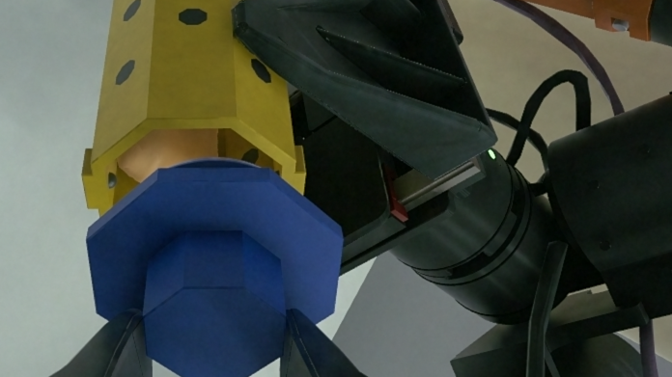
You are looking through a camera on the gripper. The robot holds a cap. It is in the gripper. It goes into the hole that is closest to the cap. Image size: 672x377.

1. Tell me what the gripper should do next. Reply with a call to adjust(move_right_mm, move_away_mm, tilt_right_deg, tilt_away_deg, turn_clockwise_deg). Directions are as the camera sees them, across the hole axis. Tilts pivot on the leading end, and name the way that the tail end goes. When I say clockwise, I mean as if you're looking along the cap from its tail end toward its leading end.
adjust(-4.5, 12.5, 1, 9, 0)
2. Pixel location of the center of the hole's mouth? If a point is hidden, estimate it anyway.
(193, 191)
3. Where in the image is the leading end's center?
(214, 225)
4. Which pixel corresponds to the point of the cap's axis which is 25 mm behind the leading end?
(214, 319)
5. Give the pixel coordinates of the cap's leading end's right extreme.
(304, 226)
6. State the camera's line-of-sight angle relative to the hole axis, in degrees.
48 degrees
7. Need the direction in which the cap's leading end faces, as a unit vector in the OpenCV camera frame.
[0.01, -0.59, 0.81]
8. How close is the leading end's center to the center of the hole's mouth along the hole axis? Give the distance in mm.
21 mm
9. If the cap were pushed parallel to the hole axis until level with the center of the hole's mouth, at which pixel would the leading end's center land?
(213, 153)
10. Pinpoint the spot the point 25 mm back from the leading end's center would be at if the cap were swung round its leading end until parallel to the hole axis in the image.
(216, 333)
